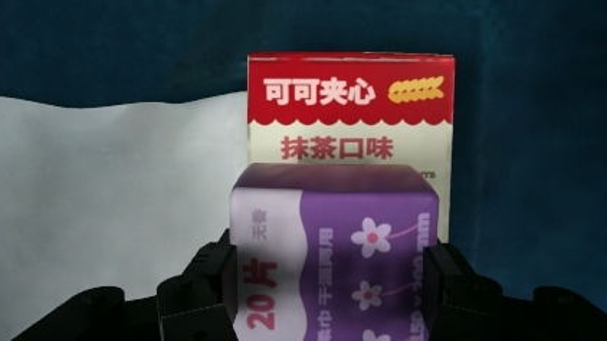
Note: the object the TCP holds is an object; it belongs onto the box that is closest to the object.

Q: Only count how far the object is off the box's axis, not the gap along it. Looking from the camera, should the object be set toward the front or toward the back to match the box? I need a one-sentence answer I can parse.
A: It should be set toward the front.
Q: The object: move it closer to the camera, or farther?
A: Closer
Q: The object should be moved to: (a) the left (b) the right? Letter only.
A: b
